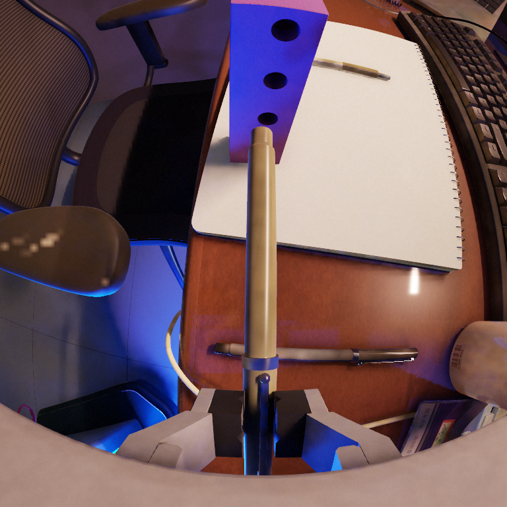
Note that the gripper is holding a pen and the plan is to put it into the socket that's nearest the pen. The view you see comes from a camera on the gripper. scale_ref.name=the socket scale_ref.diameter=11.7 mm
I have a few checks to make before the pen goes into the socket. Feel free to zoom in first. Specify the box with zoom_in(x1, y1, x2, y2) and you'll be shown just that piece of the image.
zoom_in(140, 20, 330, 210)
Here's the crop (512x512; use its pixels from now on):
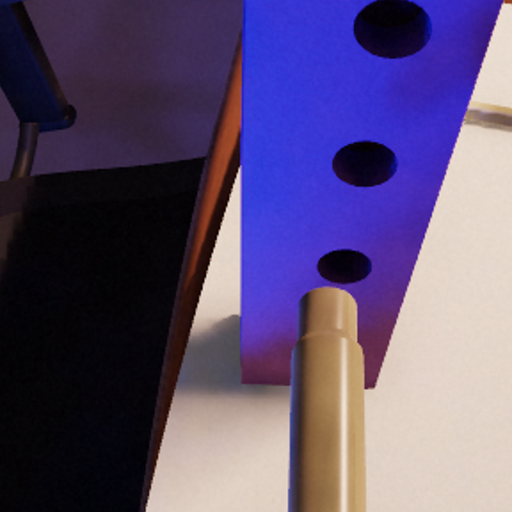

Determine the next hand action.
Shift the pen 7.0 mm right. Then guide it straight in.
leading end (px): (327, 302)
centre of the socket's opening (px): (364, 164)
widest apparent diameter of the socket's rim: 66 px
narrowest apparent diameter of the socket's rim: 46 px
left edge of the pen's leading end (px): (298, 303)
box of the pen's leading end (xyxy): [297, 284, 356, 319]
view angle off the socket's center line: 41 degrees
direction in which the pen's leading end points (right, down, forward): [0.01, -0.98, 0.20]
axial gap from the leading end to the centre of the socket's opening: 33.4 mm
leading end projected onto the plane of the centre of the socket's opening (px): (325, 165)
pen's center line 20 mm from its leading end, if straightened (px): (327, 412)
